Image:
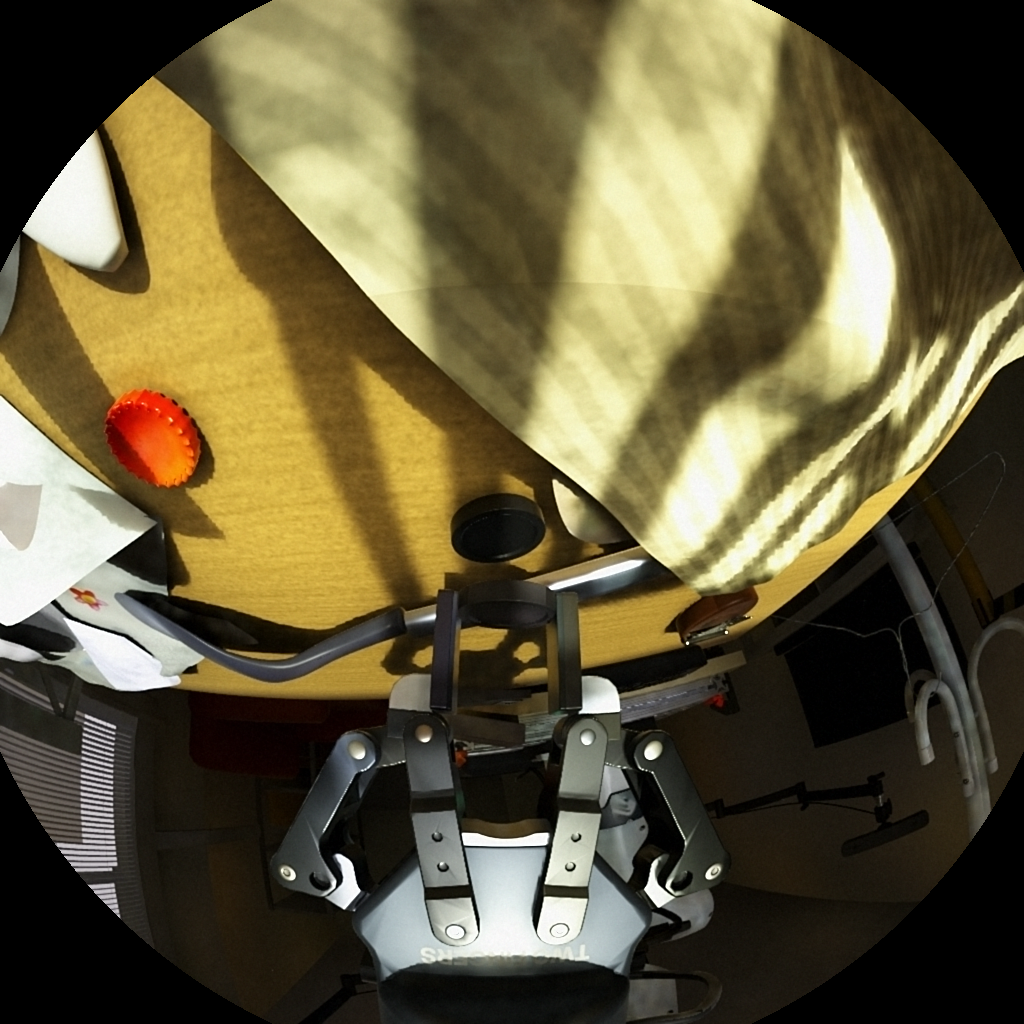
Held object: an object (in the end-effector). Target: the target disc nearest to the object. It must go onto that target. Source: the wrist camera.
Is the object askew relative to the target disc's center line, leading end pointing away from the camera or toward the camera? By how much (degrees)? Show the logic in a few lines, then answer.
If it were straight, the object would be seen about 65° from end-on
It's seen about 71° from end-on
Its back end leans 71 - 65 = 6° away from the camera, so its leading end points toward the camera
=> toward, 6 deg
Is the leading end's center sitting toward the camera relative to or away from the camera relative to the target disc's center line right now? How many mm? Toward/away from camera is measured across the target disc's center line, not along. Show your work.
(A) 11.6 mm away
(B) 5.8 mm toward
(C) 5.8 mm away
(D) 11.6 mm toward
Leading end at (507, 597), target disc at (499, 538)
Gap along the axis ≈ 19.0 mm
Pushed straight on, it lands at (499, 548)
Its miss has a component of 9.3 px away from the camera
Scale that way ≈ 1.59 px/mm
Offset = 9.3 / 1.59 = 5.8 mm
=> C
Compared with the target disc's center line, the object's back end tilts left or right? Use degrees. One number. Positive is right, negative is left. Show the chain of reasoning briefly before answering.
Leading end at (507, 597)
10 mm back along its center line: (506, 627)
If it were straight, that would be at (512, 626)
The difference has a component of 5.7 px left
At about 3.22 px/mm, that's 5.7 / 3.22 = 1.8 mm
Its back end leans asin(1.8 / 10) = 10° that way, so its leading end points right
=> -10
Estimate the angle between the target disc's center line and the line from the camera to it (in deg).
57 deg
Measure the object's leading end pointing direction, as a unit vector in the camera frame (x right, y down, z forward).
[0.01, -0.85, 0.53]
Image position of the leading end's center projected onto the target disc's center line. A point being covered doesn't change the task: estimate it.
(507, 589)
